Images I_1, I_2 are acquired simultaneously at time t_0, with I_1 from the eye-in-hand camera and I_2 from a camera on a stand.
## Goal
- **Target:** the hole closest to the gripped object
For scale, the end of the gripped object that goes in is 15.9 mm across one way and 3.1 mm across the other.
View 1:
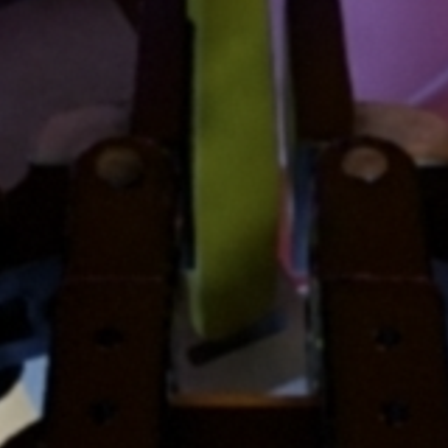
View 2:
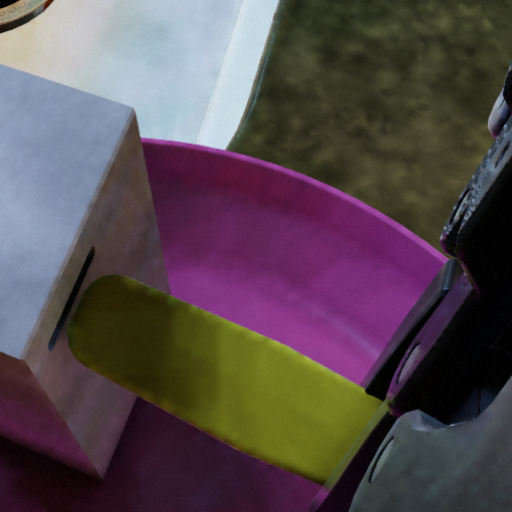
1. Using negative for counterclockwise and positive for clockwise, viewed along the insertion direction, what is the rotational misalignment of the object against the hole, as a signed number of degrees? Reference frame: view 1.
-8°
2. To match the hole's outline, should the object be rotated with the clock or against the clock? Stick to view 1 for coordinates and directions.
with
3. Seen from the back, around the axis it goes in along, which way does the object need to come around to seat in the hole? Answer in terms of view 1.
Clockwise
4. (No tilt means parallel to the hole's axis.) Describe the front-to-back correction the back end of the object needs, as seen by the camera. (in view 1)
Leaning toward the camera
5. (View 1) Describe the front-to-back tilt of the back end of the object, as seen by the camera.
Leaning away from the camera
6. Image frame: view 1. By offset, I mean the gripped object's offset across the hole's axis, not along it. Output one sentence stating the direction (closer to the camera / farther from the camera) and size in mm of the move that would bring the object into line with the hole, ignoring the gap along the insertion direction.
Move it 1.7 mm closer to the camera.
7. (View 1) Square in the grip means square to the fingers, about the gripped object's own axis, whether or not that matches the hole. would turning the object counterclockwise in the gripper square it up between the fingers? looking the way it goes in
no
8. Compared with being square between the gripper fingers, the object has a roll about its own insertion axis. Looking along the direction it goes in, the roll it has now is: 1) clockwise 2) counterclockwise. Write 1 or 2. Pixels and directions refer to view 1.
2
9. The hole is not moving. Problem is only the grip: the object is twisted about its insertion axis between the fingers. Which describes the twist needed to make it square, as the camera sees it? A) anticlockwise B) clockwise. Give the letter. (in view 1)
B
